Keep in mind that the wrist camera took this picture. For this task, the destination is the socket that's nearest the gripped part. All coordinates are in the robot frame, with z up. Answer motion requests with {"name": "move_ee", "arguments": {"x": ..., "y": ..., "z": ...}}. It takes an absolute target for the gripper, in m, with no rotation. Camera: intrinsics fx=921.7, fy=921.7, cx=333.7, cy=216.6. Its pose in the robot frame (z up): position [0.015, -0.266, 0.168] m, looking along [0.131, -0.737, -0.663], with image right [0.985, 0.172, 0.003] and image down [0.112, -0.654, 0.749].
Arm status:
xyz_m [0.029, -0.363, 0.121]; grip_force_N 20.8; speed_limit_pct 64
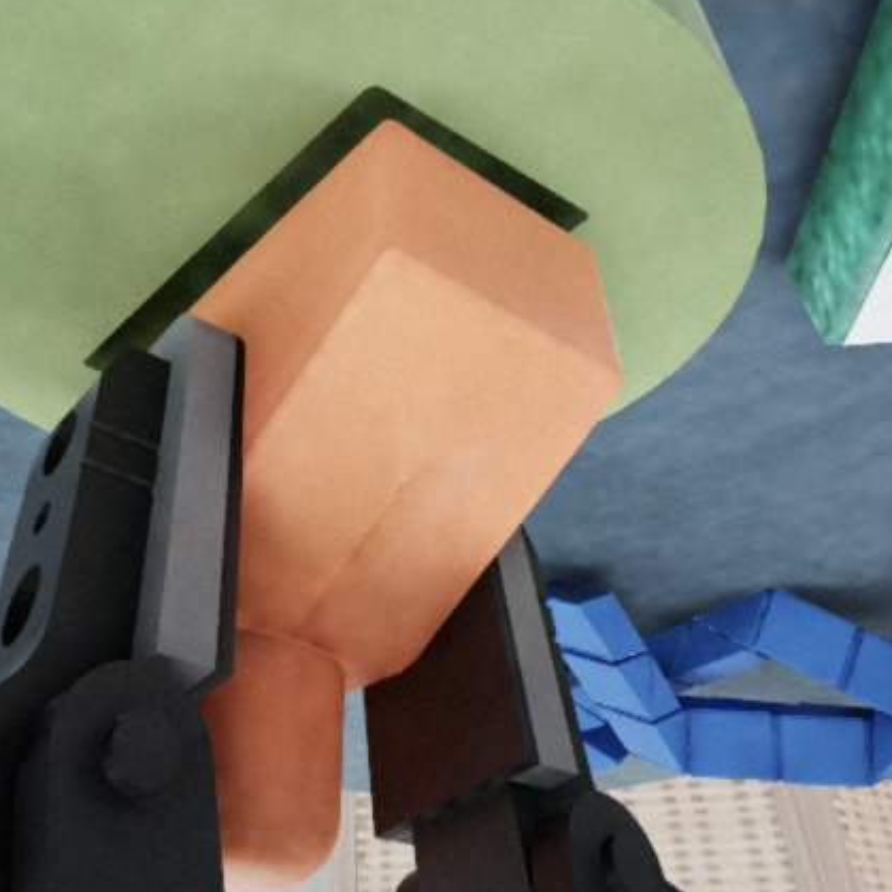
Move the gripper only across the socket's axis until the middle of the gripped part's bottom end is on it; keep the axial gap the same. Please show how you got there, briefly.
Now at [0.029, -0.363, 0.121]
Move by [-0.002, 0.000, 0.000]
x: 0.029 - 0.002 = 0.027
y: -0.363 + 0.000 = -0.363
z: 0.121 + 0.000 = 0.121
Answer: {"name": "move_ee", "arguments": {"x": 0.027, "y": -0.363, "z": 0.121}}
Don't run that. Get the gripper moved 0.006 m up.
{"name": "move_ee", "arguments": {"x": 0.029, "y": -0.363, "z": 0.127}}
